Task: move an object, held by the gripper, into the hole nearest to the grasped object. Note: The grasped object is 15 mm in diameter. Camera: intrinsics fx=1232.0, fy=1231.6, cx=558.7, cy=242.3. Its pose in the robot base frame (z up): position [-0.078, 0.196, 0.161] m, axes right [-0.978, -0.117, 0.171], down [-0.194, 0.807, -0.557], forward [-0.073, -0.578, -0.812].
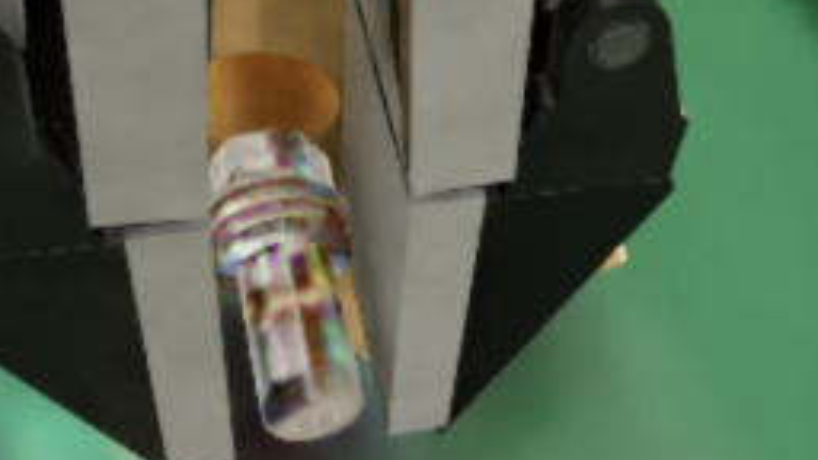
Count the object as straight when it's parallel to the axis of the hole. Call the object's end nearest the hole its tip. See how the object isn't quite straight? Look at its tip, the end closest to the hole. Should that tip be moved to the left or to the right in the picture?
Right

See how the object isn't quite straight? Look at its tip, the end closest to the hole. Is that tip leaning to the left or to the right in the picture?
Left

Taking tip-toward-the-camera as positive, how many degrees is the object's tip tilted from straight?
2 degrees

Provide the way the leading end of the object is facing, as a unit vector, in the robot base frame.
[0.40, -0.92, 0.04]

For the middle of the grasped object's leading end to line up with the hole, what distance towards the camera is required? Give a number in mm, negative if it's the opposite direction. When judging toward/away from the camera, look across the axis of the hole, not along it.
5

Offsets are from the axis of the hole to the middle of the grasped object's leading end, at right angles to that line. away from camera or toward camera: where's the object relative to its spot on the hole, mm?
away from camera, 5 mm

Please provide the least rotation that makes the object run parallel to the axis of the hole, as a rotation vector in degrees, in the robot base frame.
[2, 1, -9]

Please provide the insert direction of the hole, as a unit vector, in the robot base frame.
[0.25, -0.97, 0.00]

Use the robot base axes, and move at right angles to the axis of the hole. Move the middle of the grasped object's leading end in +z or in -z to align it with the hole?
+z

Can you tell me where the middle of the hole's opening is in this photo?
[261, 104]

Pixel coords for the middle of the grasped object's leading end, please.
[263, 160]

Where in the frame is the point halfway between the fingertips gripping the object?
[291, 328]

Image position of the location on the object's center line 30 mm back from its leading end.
[314, 412]

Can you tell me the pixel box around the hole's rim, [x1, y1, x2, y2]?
[180, 51, 339, 151]

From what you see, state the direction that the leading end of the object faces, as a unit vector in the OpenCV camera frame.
[-0.28, -0.84, 0.47]

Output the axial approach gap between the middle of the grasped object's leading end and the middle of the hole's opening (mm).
3 mm

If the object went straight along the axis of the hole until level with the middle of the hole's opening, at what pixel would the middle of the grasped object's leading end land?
[263, 135]
